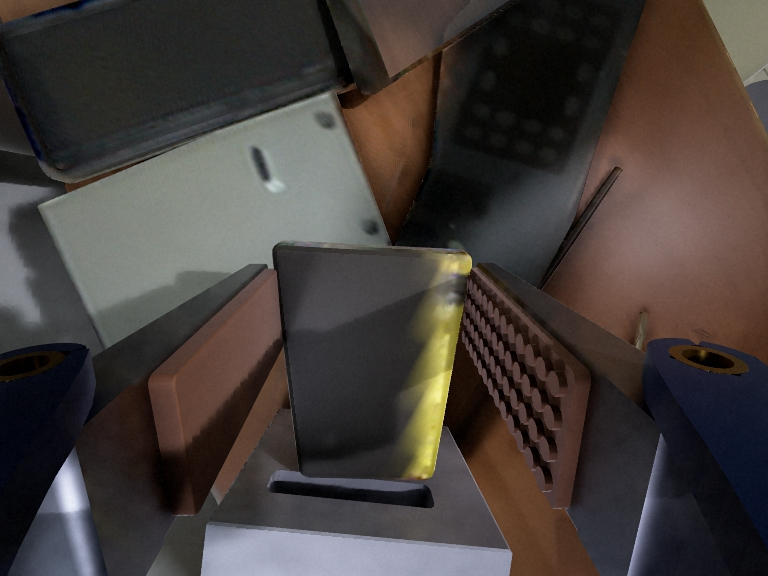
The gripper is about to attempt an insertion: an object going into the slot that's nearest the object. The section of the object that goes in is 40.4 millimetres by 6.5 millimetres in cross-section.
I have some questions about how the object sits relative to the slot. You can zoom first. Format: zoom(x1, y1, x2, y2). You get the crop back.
zoom(180, 116, 640, 576)
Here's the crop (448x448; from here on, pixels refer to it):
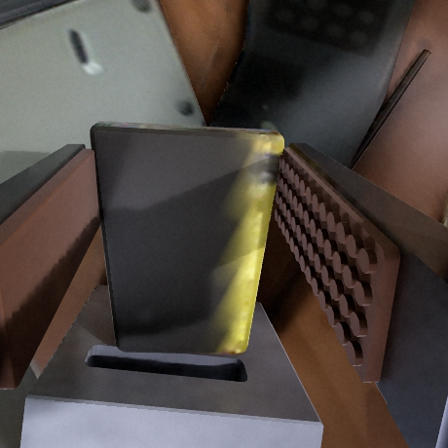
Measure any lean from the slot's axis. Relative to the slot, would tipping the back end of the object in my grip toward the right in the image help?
Yes
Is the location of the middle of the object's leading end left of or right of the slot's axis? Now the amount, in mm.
3.7 mm right
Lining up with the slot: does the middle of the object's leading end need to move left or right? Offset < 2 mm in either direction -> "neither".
Left
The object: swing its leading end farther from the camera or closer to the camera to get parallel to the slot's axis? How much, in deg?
15 degrees closer
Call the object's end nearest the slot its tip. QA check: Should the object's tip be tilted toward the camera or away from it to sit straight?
The tip should be tilted 15° toward the camera.
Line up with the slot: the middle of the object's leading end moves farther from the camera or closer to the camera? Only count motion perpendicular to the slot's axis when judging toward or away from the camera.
Closer
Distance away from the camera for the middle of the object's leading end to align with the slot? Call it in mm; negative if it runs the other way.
-2.7
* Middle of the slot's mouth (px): (167, 362)
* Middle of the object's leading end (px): (181, 348)
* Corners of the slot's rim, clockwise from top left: (92, 344), (242, 359), (249, 382), (81, 366)
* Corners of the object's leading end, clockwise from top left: (121, 339), (242, 341), (245, 357), (117, 355)
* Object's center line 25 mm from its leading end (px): (184, 273)
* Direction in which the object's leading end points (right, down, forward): [-0.04, 0.96, 0.29]
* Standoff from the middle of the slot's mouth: 3.2 mm
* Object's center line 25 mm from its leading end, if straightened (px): (192, 265)
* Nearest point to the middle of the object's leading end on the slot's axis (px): (168, 351)
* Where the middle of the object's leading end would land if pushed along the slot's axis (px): (180, 359)
